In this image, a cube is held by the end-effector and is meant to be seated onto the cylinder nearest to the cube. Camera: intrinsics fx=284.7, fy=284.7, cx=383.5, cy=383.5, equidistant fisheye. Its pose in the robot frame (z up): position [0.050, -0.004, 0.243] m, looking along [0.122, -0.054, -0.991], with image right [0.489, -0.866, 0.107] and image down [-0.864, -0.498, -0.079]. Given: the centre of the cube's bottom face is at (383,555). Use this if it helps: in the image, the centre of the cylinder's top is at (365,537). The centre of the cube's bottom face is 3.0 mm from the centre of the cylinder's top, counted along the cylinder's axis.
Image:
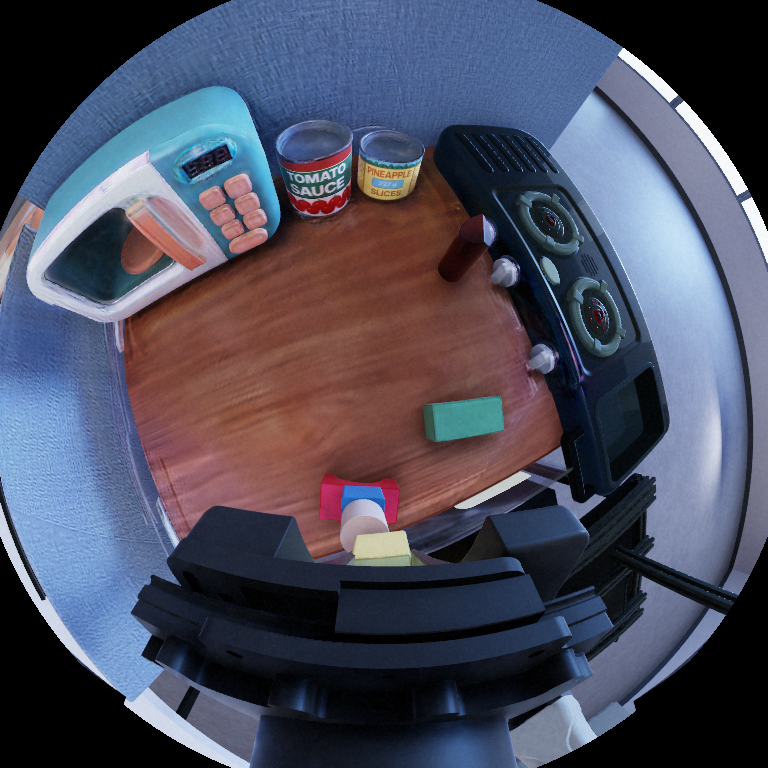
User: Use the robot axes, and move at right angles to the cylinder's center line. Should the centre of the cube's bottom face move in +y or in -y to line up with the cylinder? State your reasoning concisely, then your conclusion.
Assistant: Move right ≈ -8.5 mm, along [0.60, -0.80, 0.00]
Move away from the camera ≈ -11.8 mm, along [-0.80, -0.60, 0.00]
y: -8.5 × -0.8 + -11.8 × -0.6 = 13.9 mm
=> +y

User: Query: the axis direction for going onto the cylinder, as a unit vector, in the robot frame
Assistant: [0.00, 0.00, -1.00]

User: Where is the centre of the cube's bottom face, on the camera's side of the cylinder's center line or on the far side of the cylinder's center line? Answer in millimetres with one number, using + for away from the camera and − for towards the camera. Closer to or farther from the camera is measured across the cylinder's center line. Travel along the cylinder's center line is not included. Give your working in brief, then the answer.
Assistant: Leading end at (383,555), cylinder at (365,537)
Gap along the axis ≈ 3.0 mm
Pushed straight on, it lands at (382,552)
Its miss has a component of 17.2 px away from the camera
Scale that way ≈ 1.46 px/mm
Offset = 17.2 / 1.46 = 11.8 mm
=> 11.8

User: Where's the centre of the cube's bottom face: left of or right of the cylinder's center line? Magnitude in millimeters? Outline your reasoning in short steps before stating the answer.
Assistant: Leading end at (383,555), cylinder at (365,537)
Gap along the axis ≈ 3.0 mm
Pushed straight on, it lands at (382,552)
Its miss has a component of 14.8 px right
Scale that way ≈ 1.74 px/mm
Offset = 14.8 / 1.74 = 8.5 mm
=> Right, 8.5 mm

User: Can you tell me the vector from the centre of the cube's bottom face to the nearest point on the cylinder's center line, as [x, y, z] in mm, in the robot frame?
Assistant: [4.3, 13.9, 0.0]

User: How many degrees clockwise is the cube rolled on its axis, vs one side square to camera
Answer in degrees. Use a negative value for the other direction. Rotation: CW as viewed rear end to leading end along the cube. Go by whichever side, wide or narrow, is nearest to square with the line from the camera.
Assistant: -7

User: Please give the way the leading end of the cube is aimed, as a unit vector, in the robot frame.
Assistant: [0.06, -0.09, -0.99]

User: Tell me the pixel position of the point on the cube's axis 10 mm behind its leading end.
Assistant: (383,563)

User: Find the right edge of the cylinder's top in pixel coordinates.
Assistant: (390,533)

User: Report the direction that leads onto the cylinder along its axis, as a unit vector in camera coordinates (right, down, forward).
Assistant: [-0.11, 0.08, 0.99]

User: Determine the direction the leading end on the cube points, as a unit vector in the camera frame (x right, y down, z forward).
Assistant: [0.00, 0.07, 1.00]

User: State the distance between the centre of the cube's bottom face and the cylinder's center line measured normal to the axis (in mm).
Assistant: 14.5 mm

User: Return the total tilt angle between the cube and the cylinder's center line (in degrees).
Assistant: 6°
